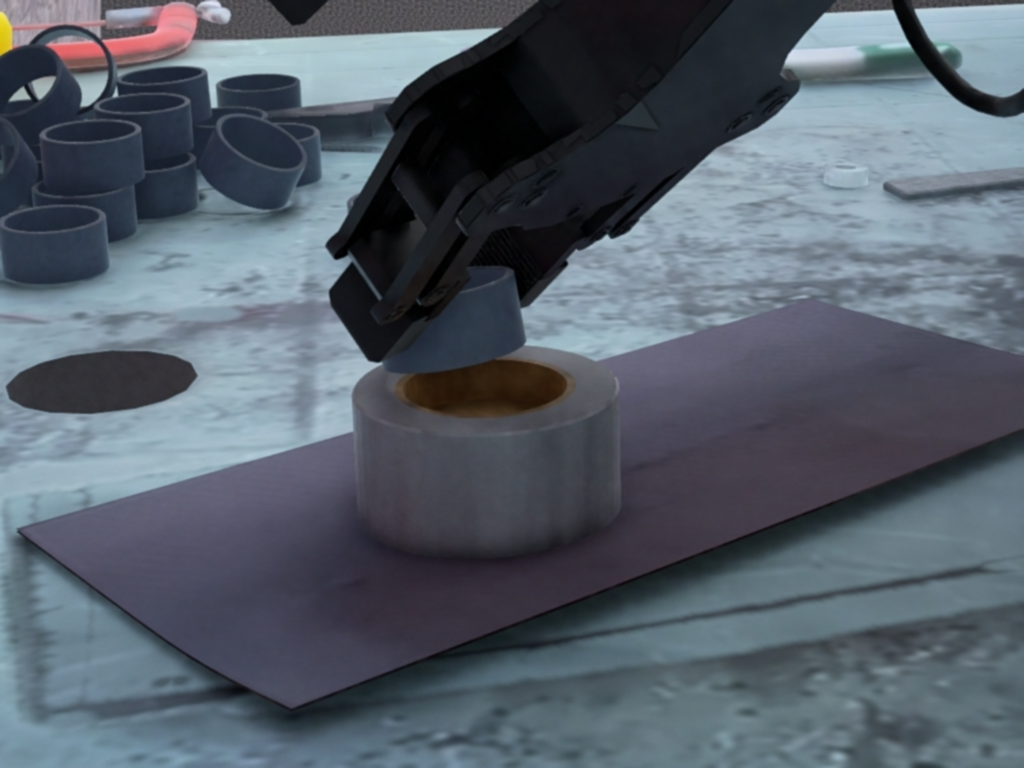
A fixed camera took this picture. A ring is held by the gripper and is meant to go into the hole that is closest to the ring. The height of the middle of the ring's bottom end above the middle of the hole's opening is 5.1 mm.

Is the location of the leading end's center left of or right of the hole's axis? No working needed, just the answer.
left
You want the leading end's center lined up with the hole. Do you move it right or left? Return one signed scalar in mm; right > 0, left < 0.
5.9
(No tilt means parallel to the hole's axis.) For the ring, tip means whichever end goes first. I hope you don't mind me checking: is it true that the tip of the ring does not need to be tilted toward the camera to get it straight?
Yes
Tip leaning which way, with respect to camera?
Toward the camera.
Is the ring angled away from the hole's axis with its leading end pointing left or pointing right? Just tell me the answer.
right
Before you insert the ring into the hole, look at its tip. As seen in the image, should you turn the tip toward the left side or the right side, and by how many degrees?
The left side, 8 degrees
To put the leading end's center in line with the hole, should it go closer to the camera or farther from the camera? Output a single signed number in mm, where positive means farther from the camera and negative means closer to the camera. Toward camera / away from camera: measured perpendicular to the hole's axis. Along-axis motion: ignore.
-6.3
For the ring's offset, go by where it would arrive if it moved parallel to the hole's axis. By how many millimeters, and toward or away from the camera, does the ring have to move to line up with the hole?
6.3 mm toward the camera.
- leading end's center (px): [454, 353]
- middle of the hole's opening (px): [485, 386]
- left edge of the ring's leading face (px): [382, 366]
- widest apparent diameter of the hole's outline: 164 px
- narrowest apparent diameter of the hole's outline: 55 px
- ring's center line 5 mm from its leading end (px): [449, 329]
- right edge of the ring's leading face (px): [526, 340]
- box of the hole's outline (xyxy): [403, 359, 566, 414]
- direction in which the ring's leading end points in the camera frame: [0.18, 0.96, 0.22]
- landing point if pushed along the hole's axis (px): [455, 376]
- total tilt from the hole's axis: 11 degrees
